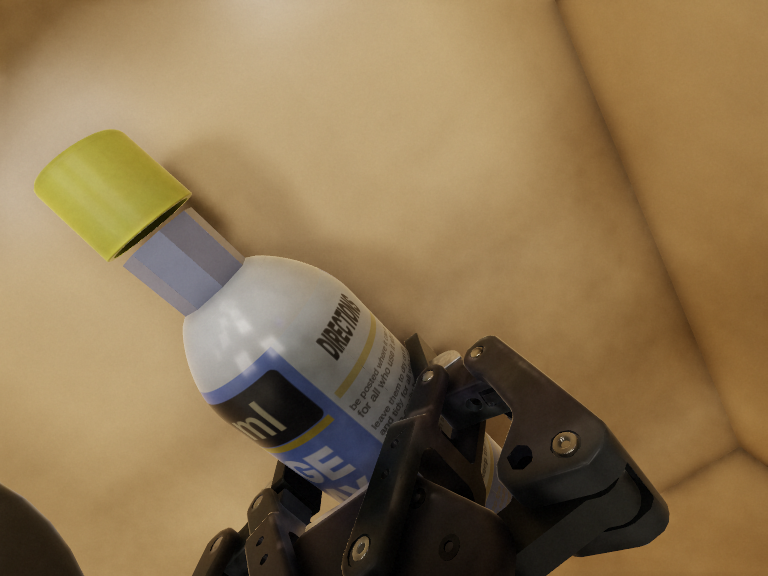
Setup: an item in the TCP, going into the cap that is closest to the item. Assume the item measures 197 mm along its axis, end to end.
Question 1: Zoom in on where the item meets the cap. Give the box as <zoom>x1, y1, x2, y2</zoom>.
<zoom>50, 100, 410, 460</zoom>
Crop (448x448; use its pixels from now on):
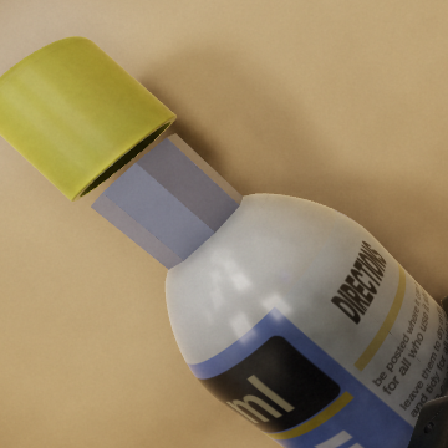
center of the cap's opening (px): [127, 158]
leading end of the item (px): [134, 168]
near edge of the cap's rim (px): [123, 155]
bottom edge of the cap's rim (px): [79, 197]
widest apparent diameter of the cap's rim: 118 px
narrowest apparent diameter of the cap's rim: 8 px
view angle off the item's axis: 87°
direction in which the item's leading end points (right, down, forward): [-0.62, -0.69, -0.38]
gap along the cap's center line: 0.003 m
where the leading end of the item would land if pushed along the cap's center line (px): [124, 159]
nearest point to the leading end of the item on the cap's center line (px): [136, 167]
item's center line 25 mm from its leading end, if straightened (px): [207, 234]

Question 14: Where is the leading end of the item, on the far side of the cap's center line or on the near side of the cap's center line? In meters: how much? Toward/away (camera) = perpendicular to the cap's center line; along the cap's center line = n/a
Hard to tell from this view: somewhere between 0.012 m to the near side and 0.007 m to the far side. A closer look or another angle would help.

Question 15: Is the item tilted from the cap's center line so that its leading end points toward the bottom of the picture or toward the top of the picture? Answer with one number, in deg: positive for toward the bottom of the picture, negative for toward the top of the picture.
1

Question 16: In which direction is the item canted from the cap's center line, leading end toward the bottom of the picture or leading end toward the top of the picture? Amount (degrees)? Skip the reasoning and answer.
1° down

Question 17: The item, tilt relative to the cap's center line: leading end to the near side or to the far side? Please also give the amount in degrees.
1° to the far side
